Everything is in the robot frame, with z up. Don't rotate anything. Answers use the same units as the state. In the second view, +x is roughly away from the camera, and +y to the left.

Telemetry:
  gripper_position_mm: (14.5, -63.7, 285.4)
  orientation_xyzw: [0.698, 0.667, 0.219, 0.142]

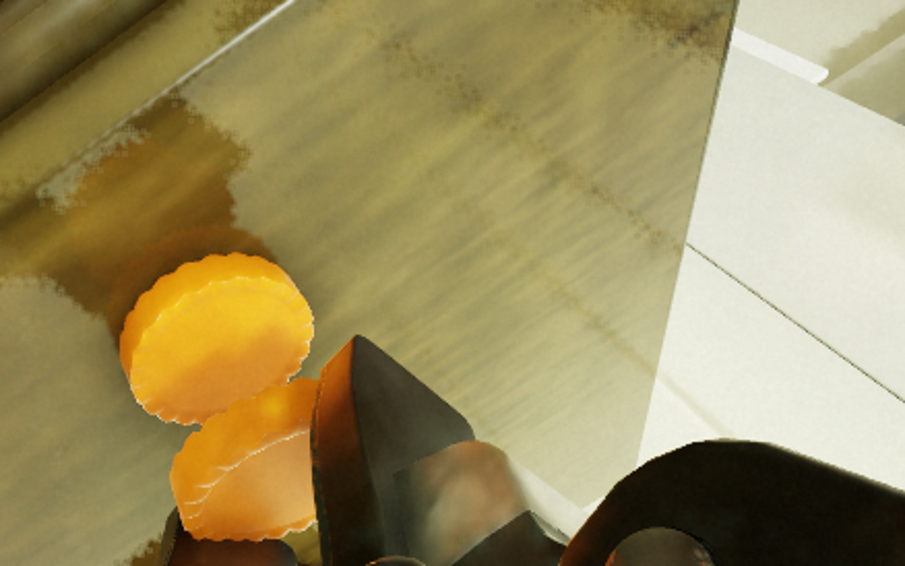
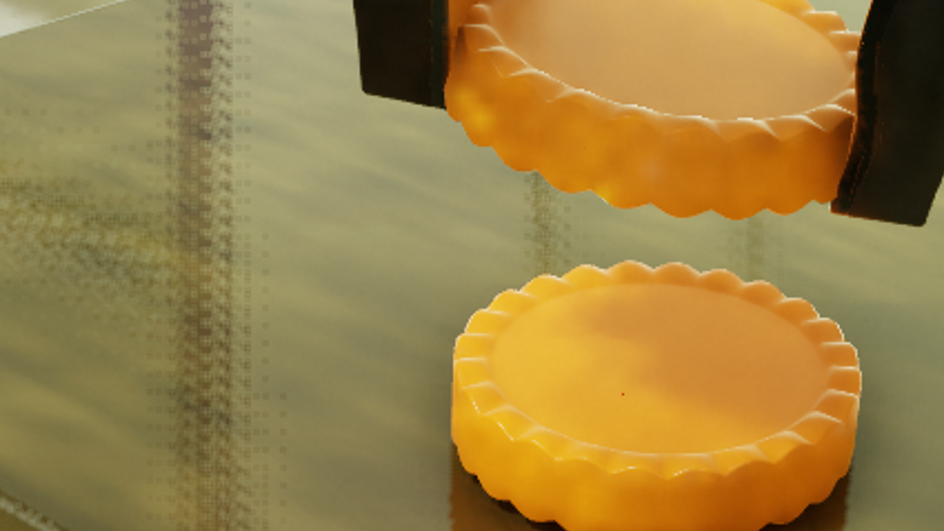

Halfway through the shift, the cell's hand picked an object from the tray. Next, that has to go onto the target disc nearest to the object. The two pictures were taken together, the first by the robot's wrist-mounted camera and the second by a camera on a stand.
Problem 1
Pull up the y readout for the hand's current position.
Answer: -63.7
